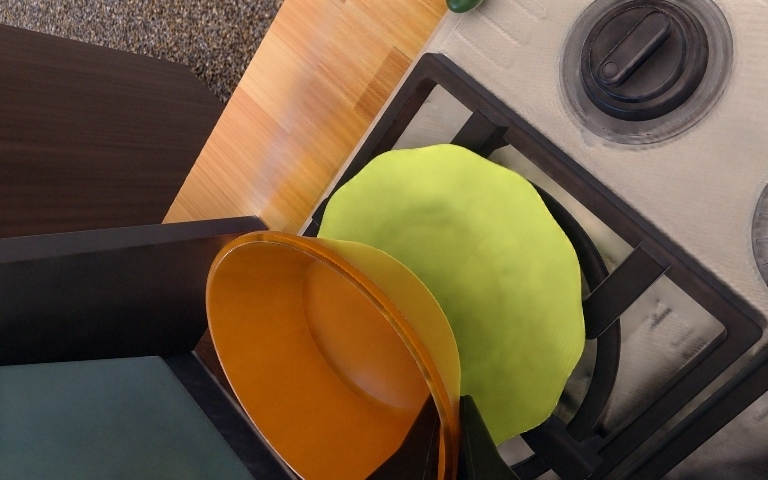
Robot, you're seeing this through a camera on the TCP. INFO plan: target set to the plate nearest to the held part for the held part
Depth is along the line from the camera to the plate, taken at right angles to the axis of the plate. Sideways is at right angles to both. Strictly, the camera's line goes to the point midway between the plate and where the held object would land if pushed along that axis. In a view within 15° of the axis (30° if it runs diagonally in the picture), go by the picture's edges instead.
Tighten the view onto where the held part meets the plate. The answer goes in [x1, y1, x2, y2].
[240, 10, 710, 480]
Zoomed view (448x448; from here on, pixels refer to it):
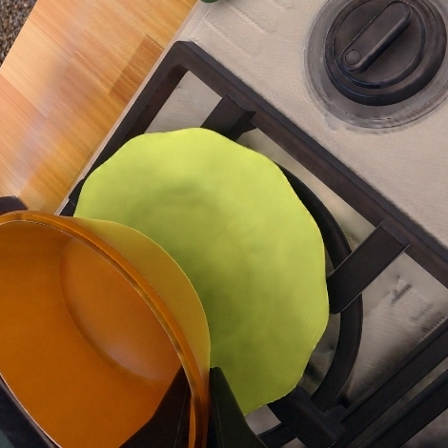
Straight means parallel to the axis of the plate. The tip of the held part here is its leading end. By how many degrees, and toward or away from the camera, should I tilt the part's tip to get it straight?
18 degrees, away from the camera.
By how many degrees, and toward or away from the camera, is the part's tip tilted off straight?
18 degrees, toward the camera.
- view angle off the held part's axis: 52 degrees
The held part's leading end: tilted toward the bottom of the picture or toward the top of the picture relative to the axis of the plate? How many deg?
up, 15 degrees
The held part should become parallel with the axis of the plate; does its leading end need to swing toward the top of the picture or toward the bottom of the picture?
down
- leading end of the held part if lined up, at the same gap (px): [119, 302]
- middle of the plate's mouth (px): [174, 282]
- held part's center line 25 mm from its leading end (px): [73, 355]
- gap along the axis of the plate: 36 mm
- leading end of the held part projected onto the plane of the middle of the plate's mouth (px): [186, 284]
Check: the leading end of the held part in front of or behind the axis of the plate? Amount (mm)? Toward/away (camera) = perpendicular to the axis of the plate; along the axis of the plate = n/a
in front, 4 mm
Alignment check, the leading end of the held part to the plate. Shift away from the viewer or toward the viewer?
away
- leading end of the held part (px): [132, 305]
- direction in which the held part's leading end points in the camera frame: [0.60, -0.41, 0.68]
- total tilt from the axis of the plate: 23 degrees
